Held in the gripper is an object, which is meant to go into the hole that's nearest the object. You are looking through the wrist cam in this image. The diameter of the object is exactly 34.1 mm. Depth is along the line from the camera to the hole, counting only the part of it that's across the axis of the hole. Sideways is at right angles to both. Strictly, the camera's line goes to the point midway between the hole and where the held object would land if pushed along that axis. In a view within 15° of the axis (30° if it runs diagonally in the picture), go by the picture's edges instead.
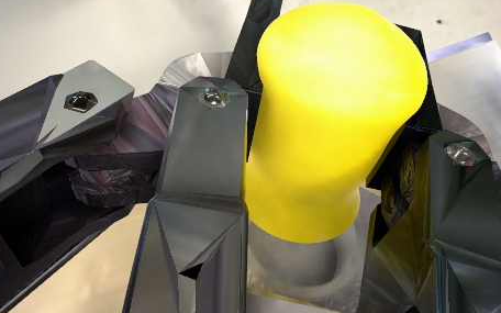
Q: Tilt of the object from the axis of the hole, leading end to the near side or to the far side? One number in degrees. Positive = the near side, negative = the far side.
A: 9
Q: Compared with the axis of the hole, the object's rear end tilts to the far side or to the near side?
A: Far side
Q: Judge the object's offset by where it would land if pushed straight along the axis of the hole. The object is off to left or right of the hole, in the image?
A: Left
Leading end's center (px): (297, 186)
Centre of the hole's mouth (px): (301, 229)
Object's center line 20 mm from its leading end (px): (316, 133)
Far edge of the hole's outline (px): (321, 185)
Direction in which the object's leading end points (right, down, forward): [-0.18, 0.67, 0.72]
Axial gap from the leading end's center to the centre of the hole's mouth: 2.4 cm
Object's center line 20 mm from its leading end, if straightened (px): (314, 144)
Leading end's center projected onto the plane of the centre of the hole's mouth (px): (282, 221)
